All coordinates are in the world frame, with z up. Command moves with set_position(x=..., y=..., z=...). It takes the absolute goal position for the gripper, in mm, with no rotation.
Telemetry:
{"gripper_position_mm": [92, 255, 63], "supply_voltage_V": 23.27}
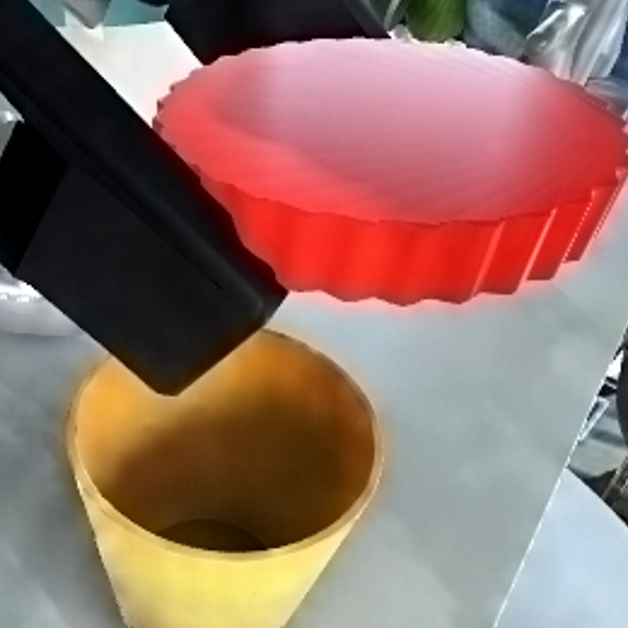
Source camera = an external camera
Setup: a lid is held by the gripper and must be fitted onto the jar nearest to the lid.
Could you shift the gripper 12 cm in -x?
set_position(x=-28, y=255, z=63)
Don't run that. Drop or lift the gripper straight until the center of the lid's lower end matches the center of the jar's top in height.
set_position(x=92, y=255, z=34)
